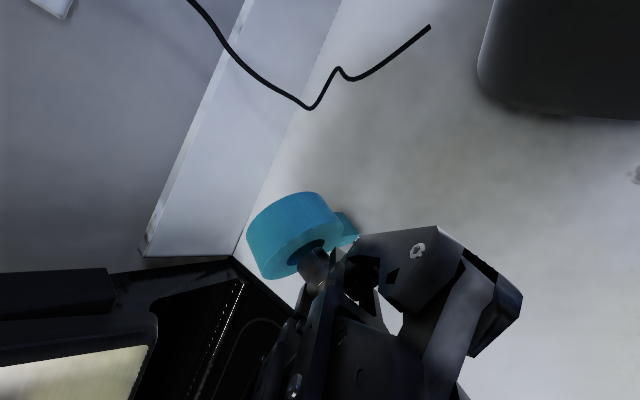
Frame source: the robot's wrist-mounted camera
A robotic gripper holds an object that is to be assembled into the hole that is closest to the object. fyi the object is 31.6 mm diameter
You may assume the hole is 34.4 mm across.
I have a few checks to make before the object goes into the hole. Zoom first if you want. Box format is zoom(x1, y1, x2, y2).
zoom(250, 210, 350, 310)
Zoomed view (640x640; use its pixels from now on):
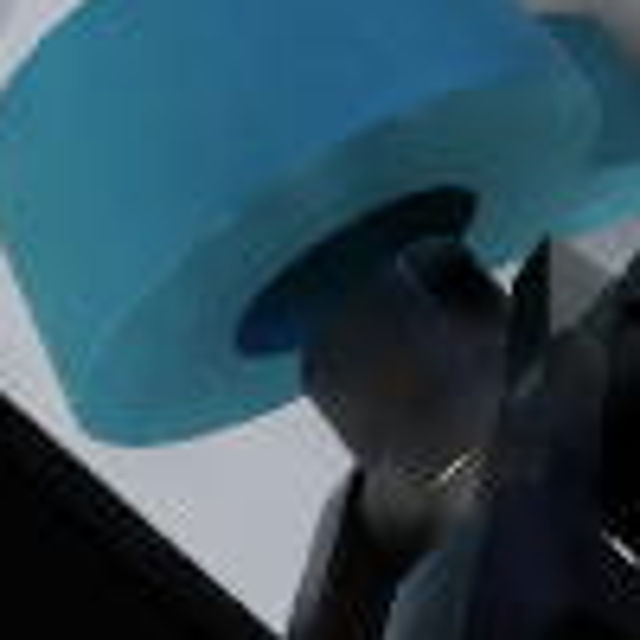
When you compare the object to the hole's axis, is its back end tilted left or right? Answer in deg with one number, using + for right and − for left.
+8.2
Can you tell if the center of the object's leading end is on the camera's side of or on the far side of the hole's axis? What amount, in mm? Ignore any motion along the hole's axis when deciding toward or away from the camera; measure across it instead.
Can't tell exactly from this view: probably between 2.0 mm to the camera's side and 9.0 mm to the far side. A closer look or another angle would help.
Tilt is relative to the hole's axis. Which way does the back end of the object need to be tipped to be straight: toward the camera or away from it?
The back end needs to be tipped away from the camera.
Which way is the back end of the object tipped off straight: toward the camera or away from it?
The back end is tipped toward the camera.
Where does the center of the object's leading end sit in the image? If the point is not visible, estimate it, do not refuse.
[380, 309]
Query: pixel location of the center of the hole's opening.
[360, 273]
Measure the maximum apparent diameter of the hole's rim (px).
283 px
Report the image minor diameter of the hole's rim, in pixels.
90 px
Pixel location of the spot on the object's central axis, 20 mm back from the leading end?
[485, 437]
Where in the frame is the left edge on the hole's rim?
[238, 352]
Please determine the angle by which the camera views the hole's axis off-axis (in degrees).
71.4°
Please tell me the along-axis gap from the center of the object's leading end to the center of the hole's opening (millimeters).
5.2 mm
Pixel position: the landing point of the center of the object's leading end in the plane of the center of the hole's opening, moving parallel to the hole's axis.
[359, 274]
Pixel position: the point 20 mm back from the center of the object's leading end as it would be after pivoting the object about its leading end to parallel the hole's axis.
[467, 456]
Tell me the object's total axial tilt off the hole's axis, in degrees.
9.3°
